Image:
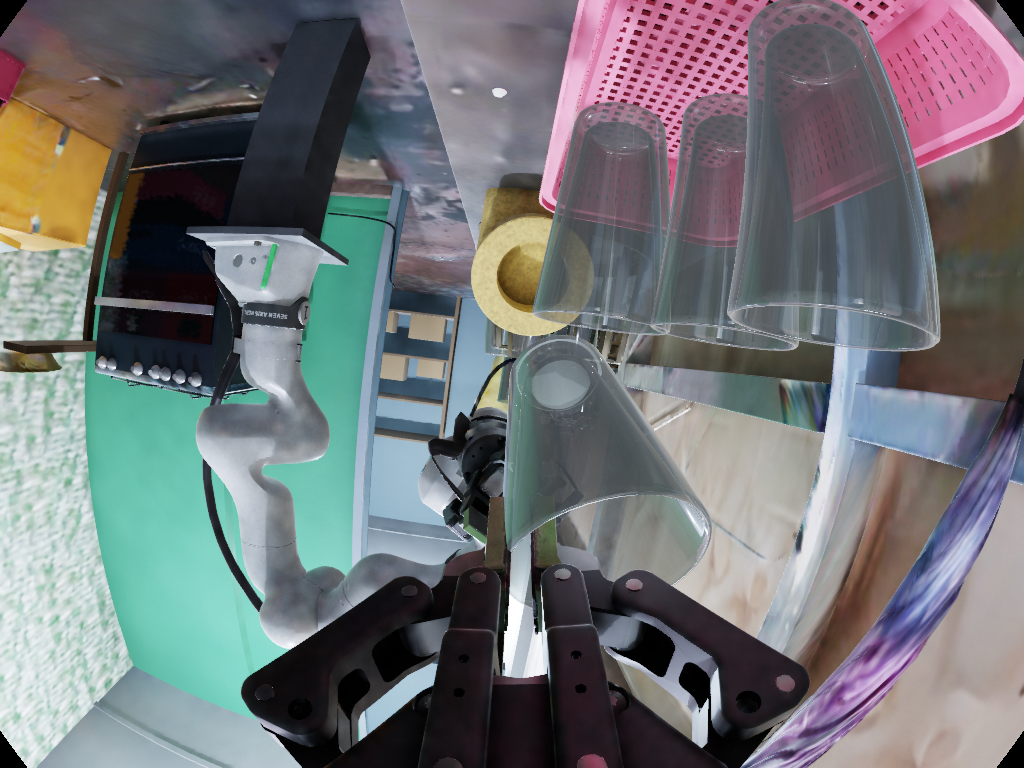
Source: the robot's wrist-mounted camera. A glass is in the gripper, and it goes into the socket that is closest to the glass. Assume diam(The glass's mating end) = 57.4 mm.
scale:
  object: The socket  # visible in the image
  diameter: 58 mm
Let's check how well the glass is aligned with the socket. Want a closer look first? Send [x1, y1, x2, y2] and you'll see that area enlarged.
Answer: [350, 190, 790, 630]
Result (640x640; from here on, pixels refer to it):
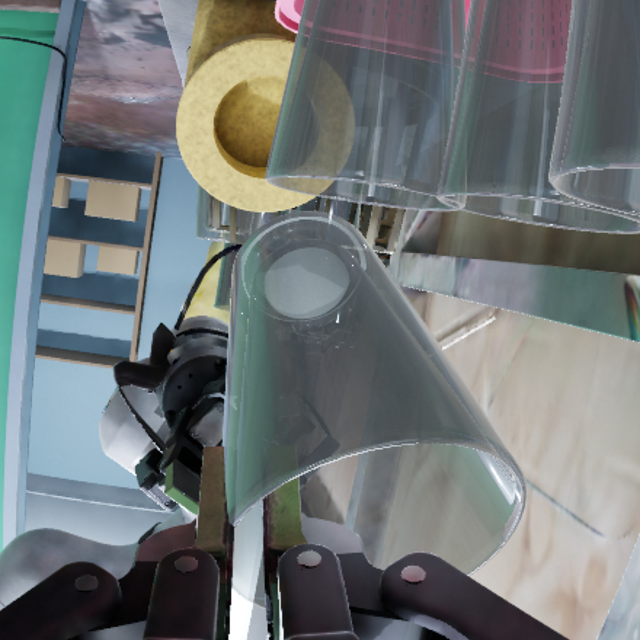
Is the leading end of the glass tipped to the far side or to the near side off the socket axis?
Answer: Near side
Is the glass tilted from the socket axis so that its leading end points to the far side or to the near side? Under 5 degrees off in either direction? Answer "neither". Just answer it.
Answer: Near side
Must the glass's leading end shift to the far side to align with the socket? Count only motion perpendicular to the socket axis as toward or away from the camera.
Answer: No
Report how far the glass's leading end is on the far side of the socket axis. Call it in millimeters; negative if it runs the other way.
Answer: 29.8
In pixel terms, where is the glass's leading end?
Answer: (302, 273)
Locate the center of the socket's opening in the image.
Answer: (266, 128)
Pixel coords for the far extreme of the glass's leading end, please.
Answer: (318, 326)
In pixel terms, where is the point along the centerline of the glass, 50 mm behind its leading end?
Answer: (326, 356)
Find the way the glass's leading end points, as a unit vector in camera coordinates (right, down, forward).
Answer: [-0.06, -0.53, 0.84]
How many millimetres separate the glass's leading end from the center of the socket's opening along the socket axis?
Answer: Can't tell exactly when looking along the axis: roughly 112 to 147 mm. A side view would settle it.
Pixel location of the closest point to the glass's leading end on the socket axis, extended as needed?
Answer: (290, 198)
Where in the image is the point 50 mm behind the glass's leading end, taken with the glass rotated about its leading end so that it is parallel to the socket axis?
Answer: (321, 342)
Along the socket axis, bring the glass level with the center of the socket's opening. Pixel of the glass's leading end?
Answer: (276, 179)
